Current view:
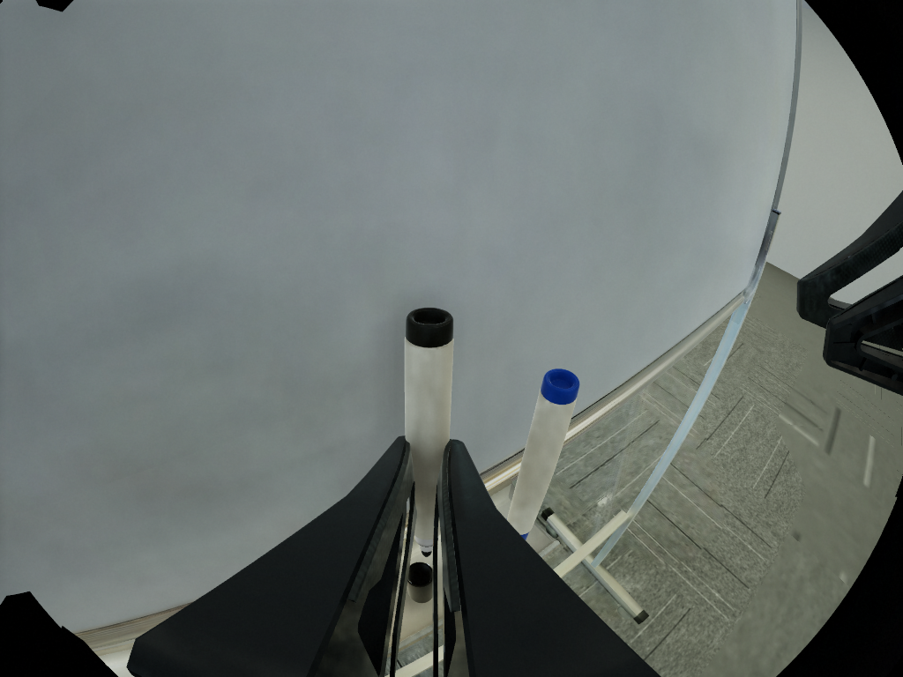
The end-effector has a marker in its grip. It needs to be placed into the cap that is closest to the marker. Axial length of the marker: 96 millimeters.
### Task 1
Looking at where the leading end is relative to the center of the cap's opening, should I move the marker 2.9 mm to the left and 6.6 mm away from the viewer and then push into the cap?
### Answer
Not yet. That move goes the wrong way. Tilt the marker's top 6° toward the viewer, pivoting on its leading end. Shift the marker 2.9 mm to the left and 6.6 mm toward the viewer. Then slide it straight in.
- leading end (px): (426, 555)
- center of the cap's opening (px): (419, 574)
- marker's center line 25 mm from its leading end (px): (426, 518)
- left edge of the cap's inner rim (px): (407, 574)
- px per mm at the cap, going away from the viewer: 2.4
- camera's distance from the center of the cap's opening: 14.9 cm
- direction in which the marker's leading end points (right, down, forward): [-0.05, 0.88, 0.48]
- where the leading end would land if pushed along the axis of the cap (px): (426, 558)
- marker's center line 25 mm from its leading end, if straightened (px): (425, 525)
